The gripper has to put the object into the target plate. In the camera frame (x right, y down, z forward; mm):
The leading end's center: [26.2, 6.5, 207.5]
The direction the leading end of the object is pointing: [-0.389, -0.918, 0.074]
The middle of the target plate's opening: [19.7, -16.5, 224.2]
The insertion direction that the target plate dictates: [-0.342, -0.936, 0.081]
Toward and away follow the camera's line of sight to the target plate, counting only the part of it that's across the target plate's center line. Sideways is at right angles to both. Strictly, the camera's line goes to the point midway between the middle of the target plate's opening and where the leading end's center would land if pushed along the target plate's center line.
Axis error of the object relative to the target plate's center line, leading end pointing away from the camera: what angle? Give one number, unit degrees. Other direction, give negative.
-1
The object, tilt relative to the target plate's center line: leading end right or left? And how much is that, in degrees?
3° left
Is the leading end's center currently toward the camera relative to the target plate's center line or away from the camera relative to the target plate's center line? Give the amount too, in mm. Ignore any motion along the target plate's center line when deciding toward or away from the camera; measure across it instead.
14.8 mm toward
